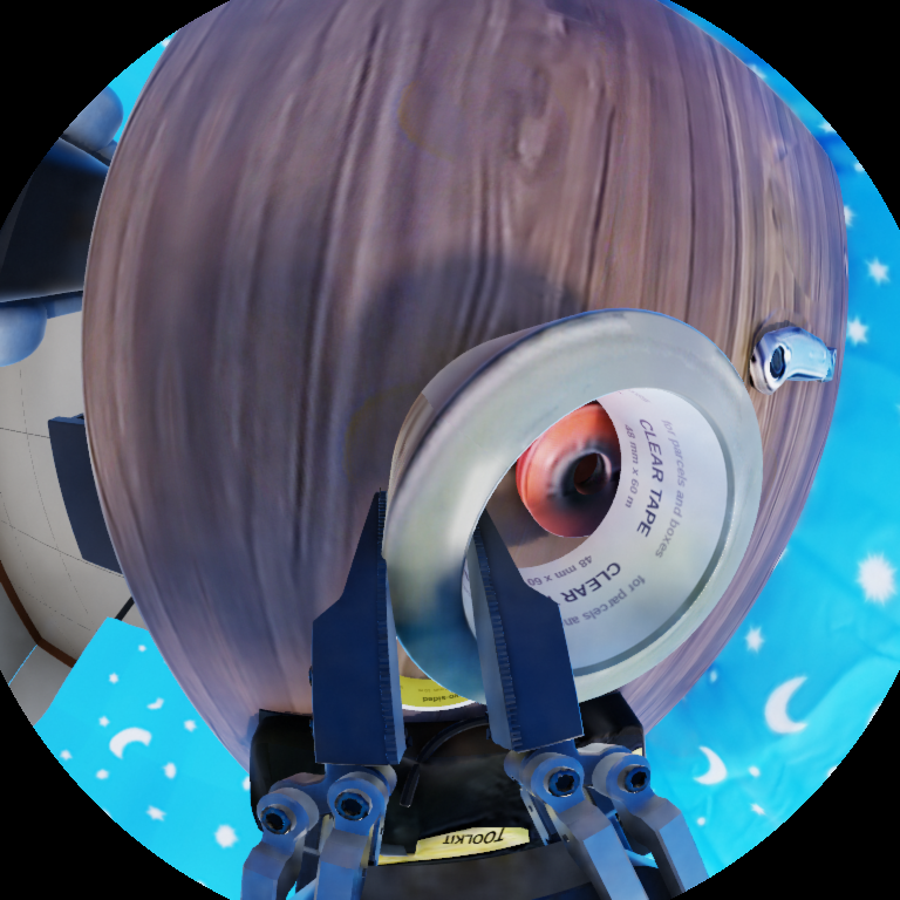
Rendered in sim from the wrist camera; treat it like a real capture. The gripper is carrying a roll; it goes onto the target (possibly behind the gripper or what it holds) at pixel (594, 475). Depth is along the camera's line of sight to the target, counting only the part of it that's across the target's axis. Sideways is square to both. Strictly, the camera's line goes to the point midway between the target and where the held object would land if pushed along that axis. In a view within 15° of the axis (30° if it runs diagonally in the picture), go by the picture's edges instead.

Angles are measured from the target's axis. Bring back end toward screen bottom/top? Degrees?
Toward screen bottom, 4°
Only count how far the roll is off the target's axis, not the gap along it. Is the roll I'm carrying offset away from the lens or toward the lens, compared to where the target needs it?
It's offset toward the lens.
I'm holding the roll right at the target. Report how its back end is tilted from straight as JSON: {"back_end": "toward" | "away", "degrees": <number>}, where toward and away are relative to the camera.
{"back_end": "toward", "degrees": 4}
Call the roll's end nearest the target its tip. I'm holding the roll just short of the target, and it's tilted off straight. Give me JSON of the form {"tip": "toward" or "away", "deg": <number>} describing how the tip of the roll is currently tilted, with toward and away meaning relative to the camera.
{"tip": "away", "deg": 4}
